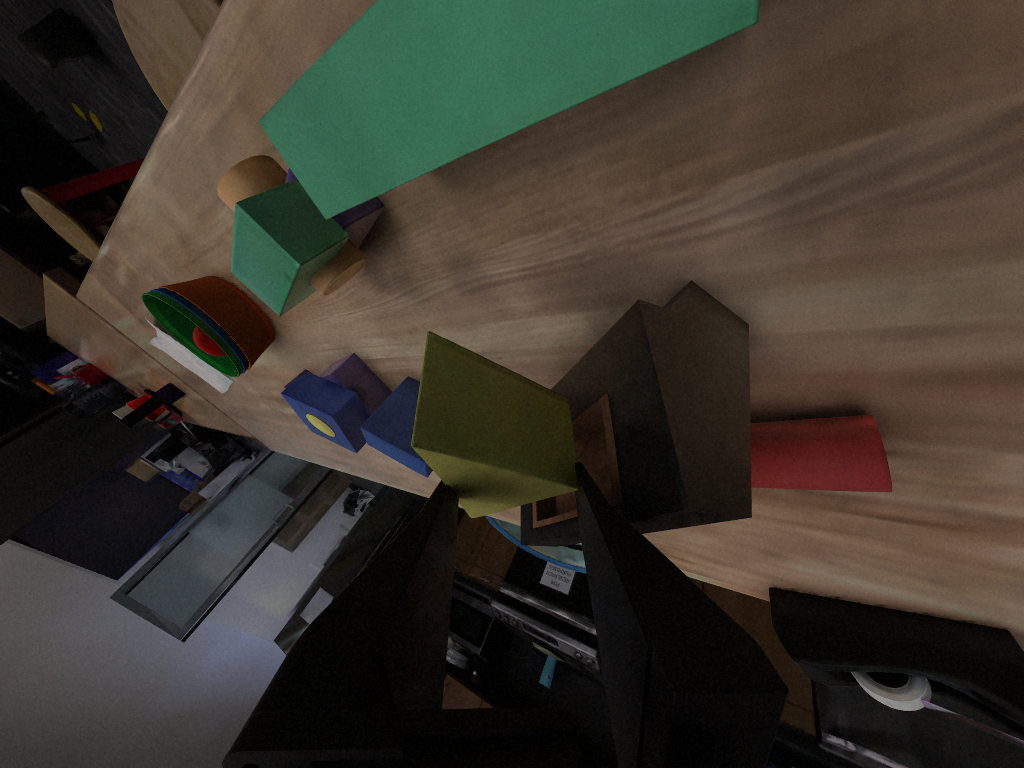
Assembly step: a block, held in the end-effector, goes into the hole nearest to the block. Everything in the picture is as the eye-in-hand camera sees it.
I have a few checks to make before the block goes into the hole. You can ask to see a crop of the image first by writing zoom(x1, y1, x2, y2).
zoom(330, 240, 760, 670)
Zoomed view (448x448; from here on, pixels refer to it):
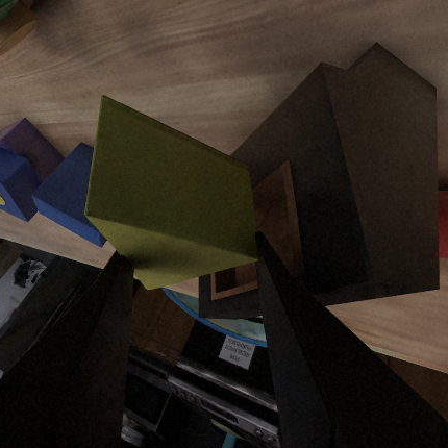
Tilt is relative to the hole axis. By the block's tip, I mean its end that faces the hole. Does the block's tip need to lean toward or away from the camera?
It needs to lean toward the camera.
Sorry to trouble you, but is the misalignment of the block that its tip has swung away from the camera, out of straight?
Yes
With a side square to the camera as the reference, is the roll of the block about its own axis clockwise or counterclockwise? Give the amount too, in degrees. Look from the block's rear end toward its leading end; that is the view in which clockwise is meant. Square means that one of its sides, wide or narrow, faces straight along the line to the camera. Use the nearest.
Counterclockwise, 24°
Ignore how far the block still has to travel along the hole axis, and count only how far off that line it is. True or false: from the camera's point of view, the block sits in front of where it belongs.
True
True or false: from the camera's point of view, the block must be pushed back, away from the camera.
True
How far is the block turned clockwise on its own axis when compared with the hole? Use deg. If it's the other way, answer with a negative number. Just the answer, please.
-3
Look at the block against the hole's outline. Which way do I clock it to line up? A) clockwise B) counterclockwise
A
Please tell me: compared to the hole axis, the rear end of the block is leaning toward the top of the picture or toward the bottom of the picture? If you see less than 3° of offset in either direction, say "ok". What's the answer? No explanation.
Up
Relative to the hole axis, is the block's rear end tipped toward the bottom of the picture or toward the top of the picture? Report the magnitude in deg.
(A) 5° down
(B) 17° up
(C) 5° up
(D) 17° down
C
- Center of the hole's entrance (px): [245, 239]
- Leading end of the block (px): [195, 233]
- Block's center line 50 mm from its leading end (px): [100, 208]
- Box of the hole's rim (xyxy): [213, 171, 295, 293]
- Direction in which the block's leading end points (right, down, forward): [0.75, 0.33, 0.57]
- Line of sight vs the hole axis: 62°
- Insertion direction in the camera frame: [0.94, 0.19, 0.29]
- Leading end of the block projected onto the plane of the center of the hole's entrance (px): [248, 239]
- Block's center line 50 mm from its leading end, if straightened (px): [86, 219]
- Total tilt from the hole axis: 21°
